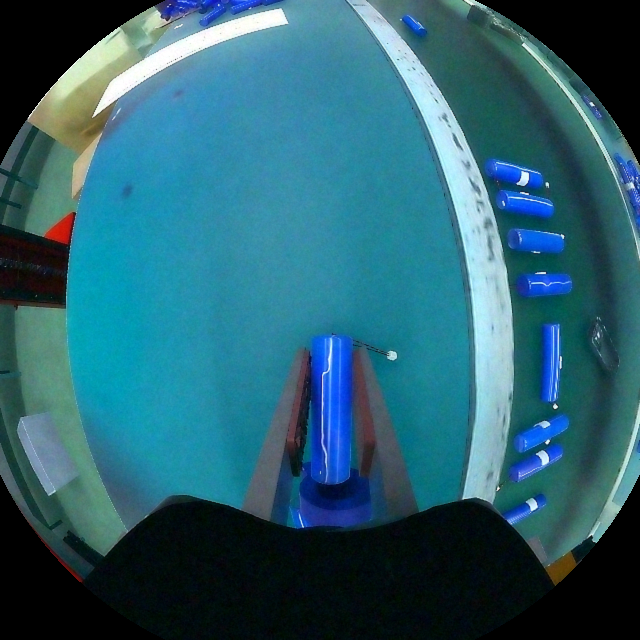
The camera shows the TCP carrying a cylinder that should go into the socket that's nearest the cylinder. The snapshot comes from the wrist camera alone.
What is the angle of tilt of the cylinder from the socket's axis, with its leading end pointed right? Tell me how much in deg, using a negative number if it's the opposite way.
-1.0

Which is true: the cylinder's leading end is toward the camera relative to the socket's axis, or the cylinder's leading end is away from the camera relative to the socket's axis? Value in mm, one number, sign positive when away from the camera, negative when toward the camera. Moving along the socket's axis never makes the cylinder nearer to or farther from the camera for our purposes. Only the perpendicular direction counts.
-6.5

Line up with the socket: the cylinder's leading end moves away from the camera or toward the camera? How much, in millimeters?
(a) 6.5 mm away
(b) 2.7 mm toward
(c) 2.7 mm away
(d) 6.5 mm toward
a

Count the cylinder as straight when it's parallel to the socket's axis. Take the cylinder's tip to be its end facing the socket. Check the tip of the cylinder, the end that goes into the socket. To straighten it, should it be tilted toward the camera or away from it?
Away from it

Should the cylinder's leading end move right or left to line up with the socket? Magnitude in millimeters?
right, 3.7 mm

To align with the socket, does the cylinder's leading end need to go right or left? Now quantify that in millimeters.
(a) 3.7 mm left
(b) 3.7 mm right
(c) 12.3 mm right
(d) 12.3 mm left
b
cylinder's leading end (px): (330, 476)
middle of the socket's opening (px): (337, 486)
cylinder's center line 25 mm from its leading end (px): (331, 428)
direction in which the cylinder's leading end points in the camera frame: [-0.01, 0.99, -0.16]
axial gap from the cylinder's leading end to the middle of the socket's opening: 11.0 mm
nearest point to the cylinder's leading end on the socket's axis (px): (338, 469)
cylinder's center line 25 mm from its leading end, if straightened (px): (330, 431)
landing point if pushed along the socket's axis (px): (330, 493)
